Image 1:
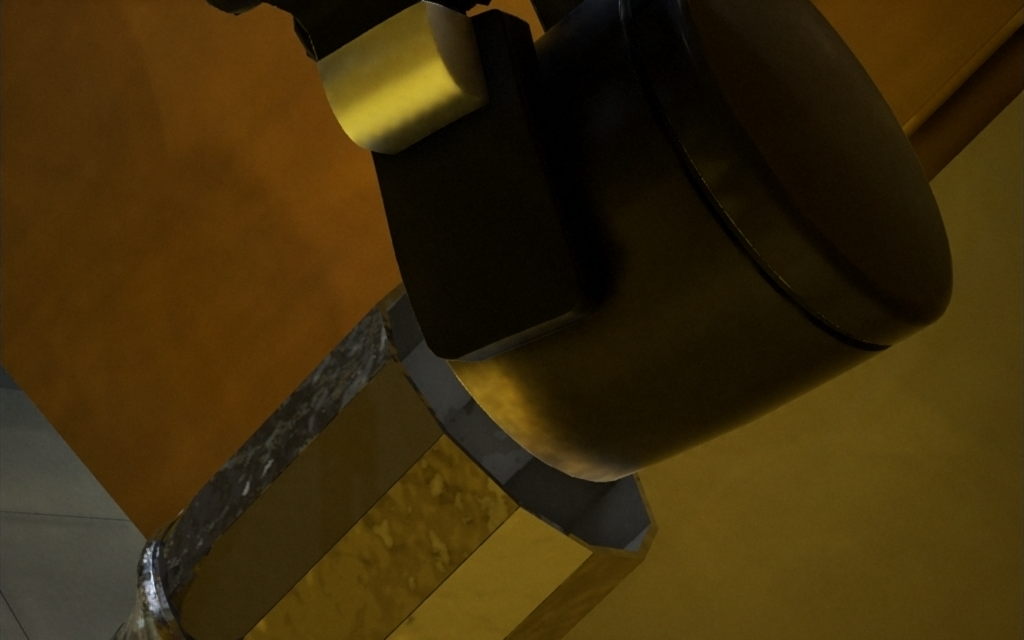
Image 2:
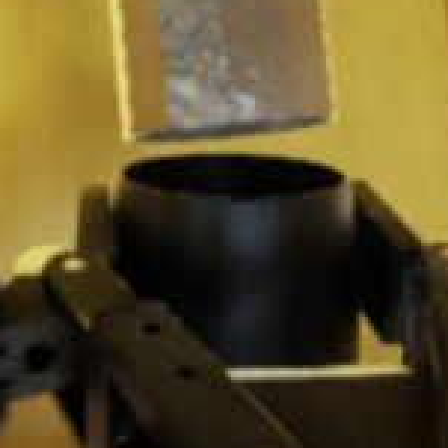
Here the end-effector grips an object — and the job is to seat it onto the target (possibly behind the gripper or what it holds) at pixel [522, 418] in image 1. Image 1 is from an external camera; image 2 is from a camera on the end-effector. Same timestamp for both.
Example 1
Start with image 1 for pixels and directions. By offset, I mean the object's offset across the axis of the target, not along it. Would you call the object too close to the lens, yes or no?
No
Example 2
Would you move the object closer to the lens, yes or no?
Yes
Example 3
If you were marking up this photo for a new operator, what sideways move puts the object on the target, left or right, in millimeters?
Right, 9.8 mm
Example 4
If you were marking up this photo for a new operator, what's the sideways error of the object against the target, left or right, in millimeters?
Left, 9.8 mm
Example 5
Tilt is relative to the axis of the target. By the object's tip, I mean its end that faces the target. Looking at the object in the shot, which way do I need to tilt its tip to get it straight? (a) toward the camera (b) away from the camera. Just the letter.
a
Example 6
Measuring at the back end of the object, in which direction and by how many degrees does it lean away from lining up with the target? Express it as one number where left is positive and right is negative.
-12°
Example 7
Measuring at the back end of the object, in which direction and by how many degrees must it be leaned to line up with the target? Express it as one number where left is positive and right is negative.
+12°
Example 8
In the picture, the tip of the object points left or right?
left
